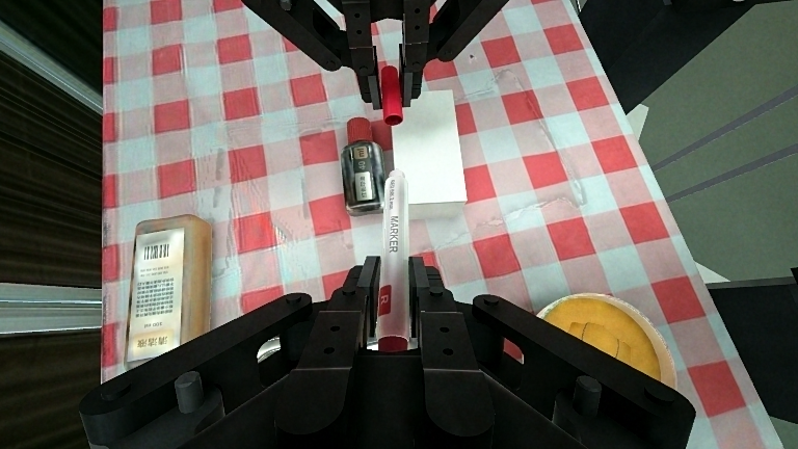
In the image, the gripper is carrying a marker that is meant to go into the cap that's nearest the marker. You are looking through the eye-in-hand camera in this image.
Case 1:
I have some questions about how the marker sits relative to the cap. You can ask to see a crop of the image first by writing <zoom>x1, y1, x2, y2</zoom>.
<zoom>320, 70, 470, 220</zoom>
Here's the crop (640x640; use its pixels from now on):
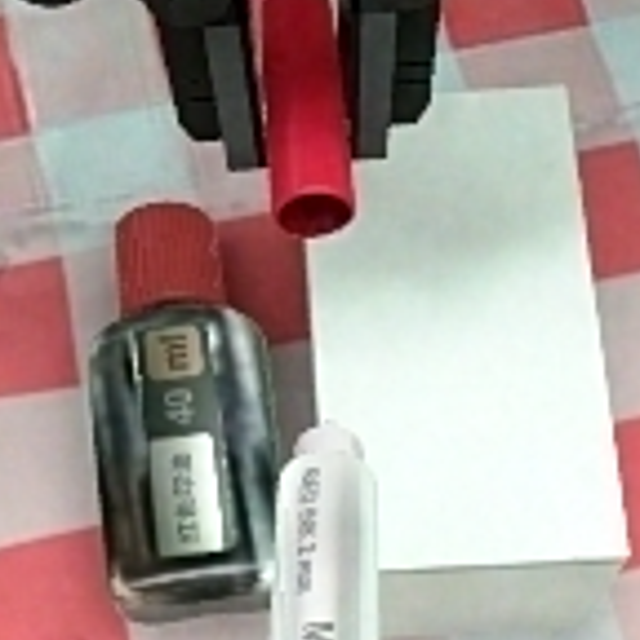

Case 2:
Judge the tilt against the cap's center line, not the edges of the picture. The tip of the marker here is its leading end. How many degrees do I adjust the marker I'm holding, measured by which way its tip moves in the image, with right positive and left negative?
-4°

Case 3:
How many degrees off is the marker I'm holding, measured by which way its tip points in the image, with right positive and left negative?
4°

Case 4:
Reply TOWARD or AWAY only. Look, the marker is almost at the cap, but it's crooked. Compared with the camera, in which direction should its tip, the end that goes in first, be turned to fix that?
TOWARD

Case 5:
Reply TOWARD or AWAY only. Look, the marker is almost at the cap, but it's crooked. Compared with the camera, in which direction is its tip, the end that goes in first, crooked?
AWAY

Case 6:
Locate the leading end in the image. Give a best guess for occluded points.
(329, 422)

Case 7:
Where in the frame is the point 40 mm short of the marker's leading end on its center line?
(324, 611)

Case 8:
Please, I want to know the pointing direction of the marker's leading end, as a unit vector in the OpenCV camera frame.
[0.01, -0.76, 0.65]

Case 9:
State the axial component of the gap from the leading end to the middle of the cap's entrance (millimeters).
36.8 mm

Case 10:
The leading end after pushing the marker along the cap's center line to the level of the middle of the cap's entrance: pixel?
(311, 215)

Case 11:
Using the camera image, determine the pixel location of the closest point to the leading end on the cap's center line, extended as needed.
(332, 422)
